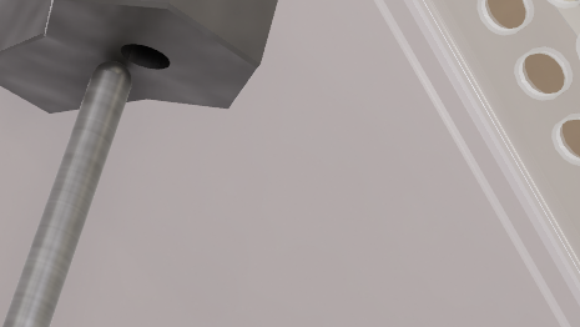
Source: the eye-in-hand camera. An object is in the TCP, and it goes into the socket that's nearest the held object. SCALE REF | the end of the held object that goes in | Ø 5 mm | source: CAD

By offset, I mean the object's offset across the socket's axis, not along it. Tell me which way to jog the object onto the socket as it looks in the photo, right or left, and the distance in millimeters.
Right, 2.9 millimeters
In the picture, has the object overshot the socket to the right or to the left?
It has overshot to the left.
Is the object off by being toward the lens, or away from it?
Away from the lens, 4.3 mm.
